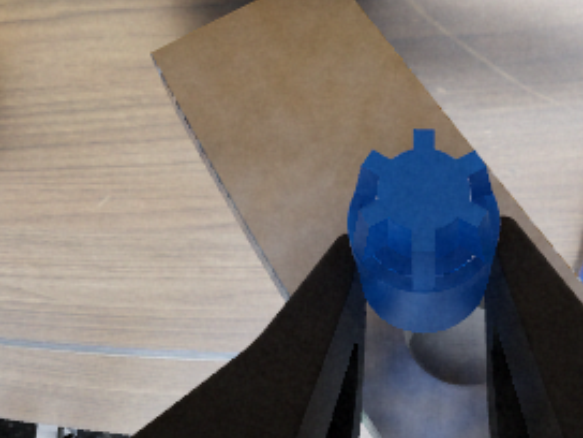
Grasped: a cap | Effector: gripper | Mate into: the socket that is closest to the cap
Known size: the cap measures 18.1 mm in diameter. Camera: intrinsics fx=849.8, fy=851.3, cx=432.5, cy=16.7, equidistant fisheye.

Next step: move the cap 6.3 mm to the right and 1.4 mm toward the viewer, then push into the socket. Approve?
Not yet. Swing the cap's tail end 3 deg away from the viewer, pivoting on its leading end. Then make that move, and slide it straight in.

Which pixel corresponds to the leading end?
[423, 272]

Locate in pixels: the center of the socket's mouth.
[465, 327]

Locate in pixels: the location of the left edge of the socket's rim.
[403, 325]

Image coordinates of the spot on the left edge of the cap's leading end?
[359, 270]

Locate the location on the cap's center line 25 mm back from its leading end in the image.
[423, 201]

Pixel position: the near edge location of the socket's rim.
[464, 385]

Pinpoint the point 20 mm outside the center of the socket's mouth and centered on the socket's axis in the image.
[469, 282]

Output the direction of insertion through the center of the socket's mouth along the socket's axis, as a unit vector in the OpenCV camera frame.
[0.01, 0.63, 0.78]

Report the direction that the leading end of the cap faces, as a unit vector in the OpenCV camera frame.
[-0.01, 0.59, 0.81]

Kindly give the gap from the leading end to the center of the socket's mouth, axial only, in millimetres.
19.8 mm

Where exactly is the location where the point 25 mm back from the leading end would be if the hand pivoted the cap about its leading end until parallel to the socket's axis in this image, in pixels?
[420, 191]

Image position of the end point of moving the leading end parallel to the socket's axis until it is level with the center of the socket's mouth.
[425, 317]
